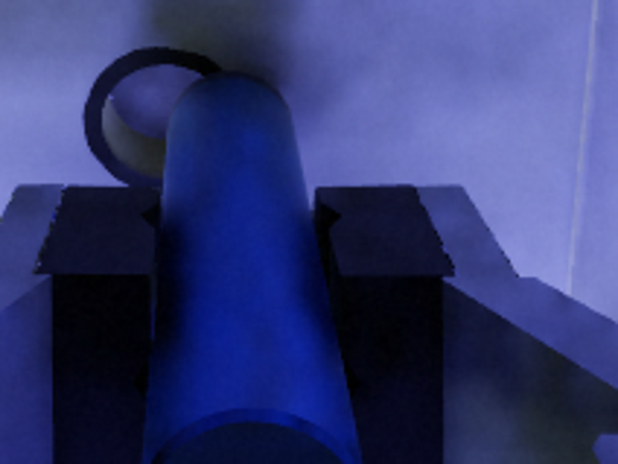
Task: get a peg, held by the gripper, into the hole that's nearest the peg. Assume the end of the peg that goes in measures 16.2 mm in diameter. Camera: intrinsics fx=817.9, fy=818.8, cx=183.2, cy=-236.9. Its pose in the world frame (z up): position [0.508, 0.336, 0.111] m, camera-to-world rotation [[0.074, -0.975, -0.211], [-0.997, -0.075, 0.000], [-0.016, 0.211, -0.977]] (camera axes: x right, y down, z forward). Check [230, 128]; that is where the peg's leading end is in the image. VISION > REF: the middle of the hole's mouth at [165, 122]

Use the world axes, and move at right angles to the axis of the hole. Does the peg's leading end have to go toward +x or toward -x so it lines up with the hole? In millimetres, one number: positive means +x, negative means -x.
-1.9

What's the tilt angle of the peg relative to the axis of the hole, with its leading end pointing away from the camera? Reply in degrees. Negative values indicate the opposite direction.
6

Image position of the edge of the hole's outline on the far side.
[166, 179]

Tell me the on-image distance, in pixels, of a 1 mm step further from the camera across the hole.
6.7

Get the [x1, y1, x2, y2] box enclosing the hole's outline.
[101, 65, 229, 178]

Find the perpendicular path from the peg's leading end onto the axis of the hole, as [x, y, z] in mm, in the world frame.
[-1.9, 8.4, 0.0]

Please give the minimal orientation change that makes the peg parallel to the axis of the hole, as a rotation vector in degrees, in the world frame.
[1, -6, 0]

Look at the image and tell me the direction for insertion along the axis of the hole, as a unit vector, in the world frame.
[0.00, 0.00, -1.00]

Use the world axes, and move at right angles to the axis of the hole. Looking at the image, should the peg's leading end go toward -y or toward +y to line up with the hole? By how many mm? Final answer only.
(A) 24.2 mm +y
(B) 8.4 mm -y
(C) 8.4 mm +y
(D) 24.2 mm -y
C

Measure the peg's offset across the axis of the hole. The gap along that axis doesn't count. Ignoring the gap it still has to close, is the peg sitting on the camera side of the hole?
Yes

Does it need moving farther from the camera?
Yes.

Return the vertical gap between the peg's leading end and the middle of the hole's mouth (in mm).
2.8

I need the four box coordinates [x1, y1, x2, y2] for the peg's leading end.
[168, 69, 293, 187]

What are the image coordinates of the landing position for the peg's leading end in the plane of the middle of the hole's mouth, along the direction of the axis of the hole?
[229, 115]
